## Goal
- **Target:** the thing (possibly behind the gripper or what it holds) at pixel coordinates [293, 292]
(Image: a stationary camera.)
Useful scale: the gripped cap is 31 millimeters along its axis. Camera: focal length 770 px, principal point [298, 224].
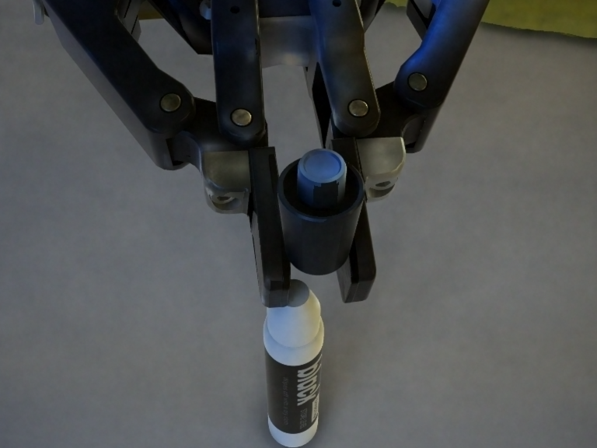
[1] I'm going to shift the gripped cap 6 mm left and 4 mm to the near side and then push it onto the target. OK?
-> Not yet. Tilt the gripped cap's back end 6° to the near side, pivoting on its bottom. Then make that move, and guide it straight on.
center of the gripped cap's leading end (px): [317, 249]
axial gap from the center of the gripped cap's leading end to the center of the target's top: 16 mm
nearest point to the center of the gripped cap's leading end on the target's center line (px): [293, 261]
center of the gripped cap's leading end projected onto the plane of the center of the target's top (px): [315, 281]
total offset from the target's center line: 7 mm
